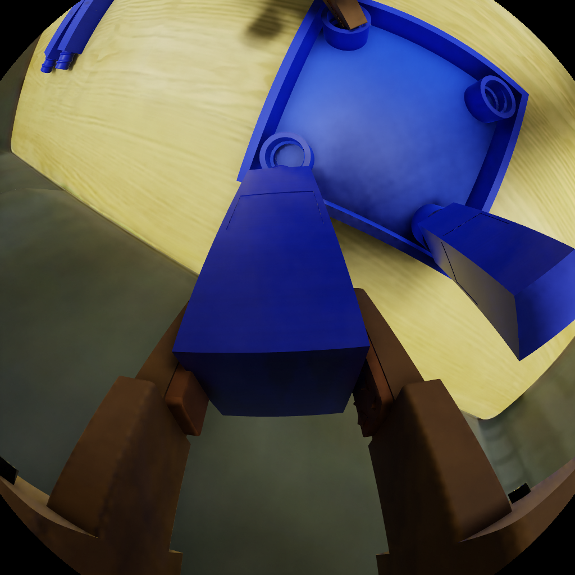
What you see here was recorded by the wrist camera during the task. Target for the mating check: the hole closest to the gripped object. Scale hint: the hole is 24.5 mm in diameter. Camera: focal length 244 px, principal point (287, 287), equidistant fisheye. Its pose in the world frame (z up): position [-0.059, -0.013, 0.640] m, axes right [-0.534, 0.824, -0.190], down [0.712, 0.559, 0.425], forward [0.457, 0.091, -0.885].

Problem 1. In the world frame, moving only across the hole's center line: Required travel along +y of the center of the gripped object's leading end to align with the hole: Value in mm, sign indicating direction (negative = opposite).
-7
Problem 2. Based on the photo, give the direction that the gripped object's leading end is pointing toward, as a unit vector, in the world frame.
[-0.13, -0.32, -0.94]
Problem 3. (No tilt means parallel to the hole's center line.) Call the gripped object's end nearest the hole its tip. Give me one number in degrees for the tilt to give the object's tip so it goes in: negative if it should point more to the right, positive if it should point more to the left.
-11°
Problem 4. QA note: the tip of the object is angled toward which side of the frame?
Left
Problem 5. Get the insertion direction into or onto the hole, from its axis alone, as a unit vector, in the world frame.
[0.00, 0.00, -1.00]
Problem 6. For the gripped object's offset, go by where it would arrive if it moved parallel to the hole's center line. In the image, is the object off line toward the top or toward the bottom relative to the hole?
Toward the bottom
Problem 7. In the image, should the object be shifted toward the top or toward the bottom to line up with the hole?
Toward the top
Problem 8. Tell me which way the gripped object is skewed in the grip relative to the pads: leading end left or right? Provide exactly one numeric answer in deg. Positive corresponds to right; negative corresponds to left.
0
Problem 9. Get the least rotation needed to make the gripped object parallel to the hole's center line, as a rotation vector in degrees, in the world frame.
[19, -8, 0]
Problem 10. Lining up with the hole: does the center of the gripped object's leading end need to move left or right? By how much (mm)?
Right, 1 mm
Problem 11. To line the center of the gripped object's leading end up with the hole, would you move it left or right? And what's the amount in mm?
Right, 1 mm
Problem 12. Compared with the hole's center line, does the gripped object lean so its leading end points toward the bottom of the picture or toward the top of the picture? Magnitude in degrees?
Up, 16°
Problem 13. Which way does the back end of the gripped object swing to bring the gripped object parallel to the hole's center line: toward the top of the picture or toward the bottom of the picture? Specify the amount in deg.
Up, 16°
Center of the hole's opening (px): (284, 156)
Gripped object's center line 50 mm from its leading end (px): (279, 216)
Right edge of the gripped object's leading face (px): (298, 179)
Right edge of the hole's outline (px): (305, 156)
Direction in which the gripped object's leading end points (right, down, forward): [-0.01, -0.67, 0.74]
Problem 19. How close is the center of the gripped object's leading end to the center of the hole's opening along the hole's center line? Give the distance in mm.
Hard to tell when looking along the axis: probably 1 to 17 mm. A side view would help.
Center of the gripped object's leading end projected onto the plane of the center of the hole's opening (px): (282, 180)
